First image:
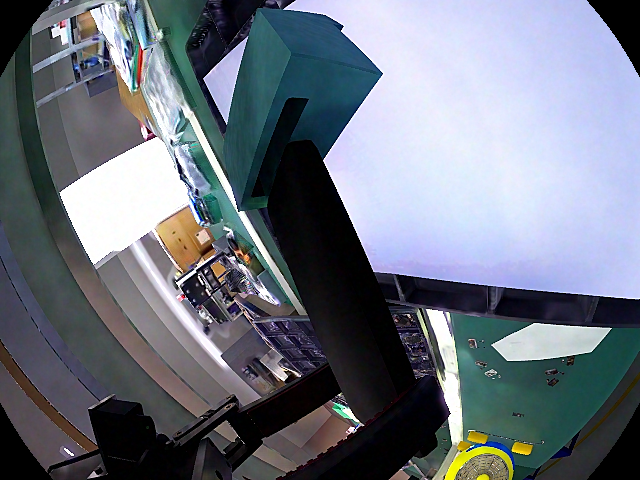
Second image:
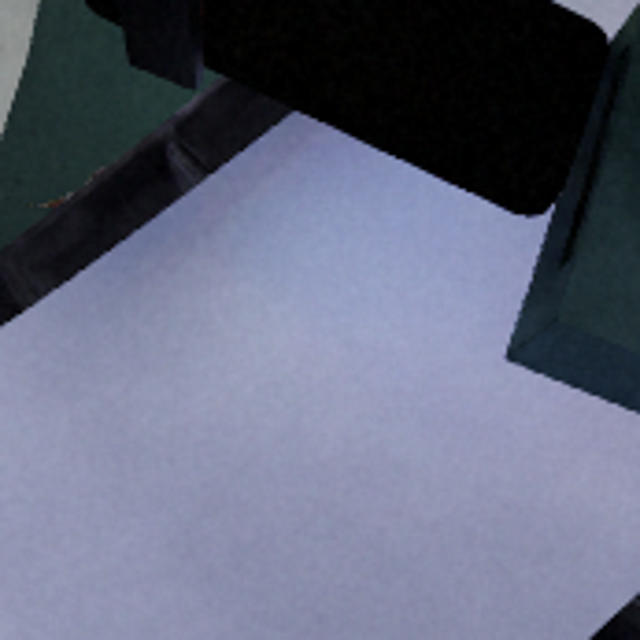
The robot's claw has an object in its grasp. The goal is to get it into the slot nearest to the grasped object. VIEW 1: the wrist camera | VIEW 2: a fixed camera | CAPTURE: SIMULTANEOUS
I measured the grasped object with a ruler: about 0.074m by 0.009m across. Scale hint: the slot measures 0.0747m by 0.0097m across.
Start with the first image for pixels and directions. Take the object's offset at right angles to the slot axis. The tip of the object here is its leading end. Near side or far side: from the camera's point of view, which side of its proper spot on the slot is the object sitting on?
Far side
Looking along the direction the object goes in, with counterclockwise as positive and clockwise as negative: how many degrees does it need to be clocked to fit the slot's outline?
-7°
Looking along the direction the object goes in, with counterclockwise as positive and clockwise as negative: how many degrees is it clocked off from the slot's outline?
7°
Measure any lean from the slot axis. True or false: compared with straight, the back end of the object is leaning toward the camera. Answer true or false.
false
